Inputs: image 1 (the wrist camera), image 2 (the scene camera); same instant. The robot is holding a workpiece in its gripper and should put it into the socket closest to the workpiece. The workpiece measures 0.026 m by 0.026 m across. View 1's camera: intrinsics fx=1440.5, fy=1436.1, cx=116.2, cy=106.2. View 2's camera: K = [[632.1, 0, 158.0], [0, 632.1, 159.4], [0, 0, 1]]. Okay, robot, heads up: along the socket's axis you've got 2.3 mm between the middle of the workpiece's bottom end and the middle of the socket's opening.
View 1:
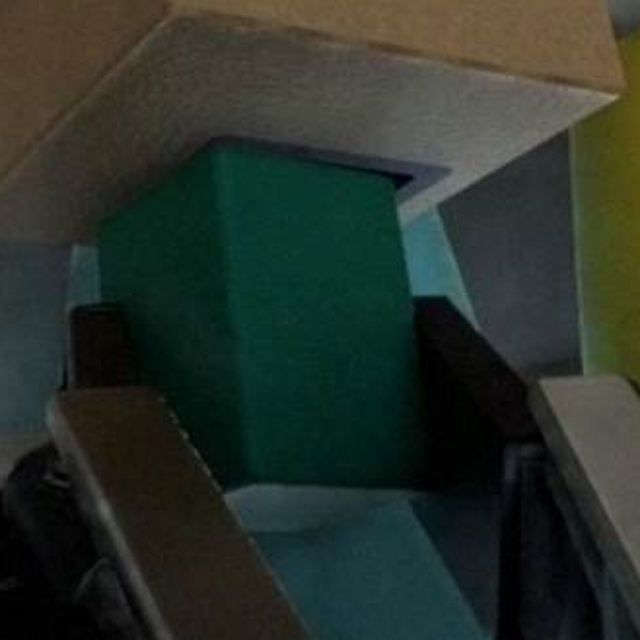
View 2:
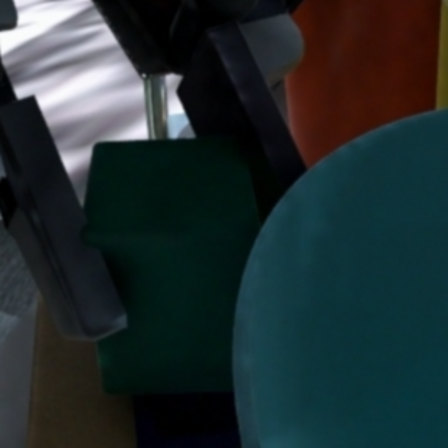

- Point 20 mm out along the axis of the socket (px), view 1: (287, 361)
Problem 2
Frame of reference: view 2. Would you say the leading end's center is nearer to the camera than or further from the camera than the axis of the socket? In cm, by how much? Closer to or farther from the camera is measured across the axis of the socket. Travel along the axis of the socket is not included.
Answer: 0.5 cm further
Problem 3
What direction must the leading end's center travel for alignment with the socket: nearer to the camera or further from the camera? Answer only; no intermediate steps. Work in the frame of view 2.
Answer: Nearer
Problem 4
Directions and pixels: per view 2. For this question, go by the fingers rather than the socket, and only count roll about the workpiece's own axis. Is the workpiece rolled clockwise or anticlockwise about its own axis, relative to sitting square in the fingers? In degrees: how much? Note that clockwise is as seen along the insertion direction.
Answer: 27 deg clockwise
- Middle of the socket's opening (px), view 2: (221, 363)
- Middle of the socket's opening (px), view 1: (267, 204)
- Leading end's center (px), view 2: (176, 336)
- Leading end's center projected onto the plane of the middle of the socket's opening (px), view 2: (176, 344)
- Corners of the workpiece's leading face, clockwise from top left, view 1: (89, 221), (214, 139), (397, 174), (261, 247)
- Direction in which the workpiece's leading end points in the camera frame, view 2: [0.05, 0.84, 0.54]
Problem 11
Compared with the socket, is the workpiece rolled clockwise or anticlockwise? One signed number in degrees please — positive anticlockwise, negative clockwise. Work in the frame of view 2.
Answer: -6
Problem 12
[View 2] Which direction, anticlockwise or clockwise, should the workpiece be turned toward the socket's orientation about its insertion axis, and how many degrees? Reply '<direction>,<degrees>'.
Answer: anticlockwise,6
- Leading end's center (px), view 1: (240, 198)
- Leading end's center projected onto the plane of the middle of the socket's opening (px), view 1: (238, 180)
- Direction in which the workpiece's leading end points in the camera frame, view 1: [-0.07, -0.90, 0.42]
